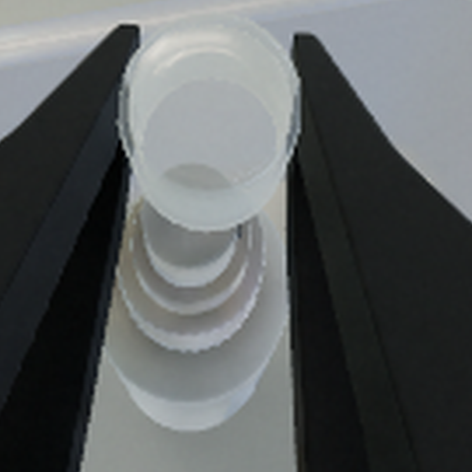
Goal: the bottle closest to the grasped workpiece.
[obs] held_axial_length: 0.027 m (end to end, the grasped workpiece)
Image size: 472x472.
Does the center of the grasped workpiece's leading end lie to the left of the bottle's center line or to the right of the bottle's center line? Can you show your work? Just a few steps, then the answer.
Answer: Bottom at (209, 147), bottle at (190, 211)
Gap along the axis ≈ 2.2 mm
Pushed straight on, it lands at (209, 152)
Its miss has a component of 18.2 px to the right
Scale that way ≈ 7.14 px/mm
Offset = 18.2 / 7.14 = 2.5 mm
Final answer: Right
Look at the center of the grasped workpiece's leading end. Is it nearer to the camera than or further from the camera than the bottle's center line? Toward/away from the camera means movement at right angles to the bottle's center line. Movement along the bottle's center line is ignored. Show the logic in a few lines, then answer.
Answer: Bottom at (209, 147), bottle at (190, 211)
Gap along the axis ≈ 2.2 mm
Pushed straight on, it lands at (209, 152)
Its miss has a component of 58.4 px further from the camera
Scale that way ≈ 7.45 px/mm
Offset = 58.4 / 7.45 = 7.8 mm
Final answer: Further
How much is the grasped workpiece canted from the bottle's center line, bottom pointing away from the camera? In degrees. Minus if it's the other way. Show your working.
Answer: If it were straight, the grasped workpiece would be seen about 18° from end-on
It's seen about 11° from end-on
Its upper end leans 18 - 11 = 7° nearer to the camera, so its bottom points further from the camera
Final answer: 7
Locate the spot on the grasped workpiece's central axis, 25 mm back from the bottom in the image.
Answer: (210, 102)
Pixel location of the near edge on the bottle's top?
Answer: (189, 266)
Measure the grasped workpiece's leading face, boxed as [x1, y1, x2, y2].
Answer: [133, 71, 285, 231]
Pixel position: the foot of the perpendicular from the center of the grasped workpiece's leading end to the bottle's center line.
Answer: (190, 207)
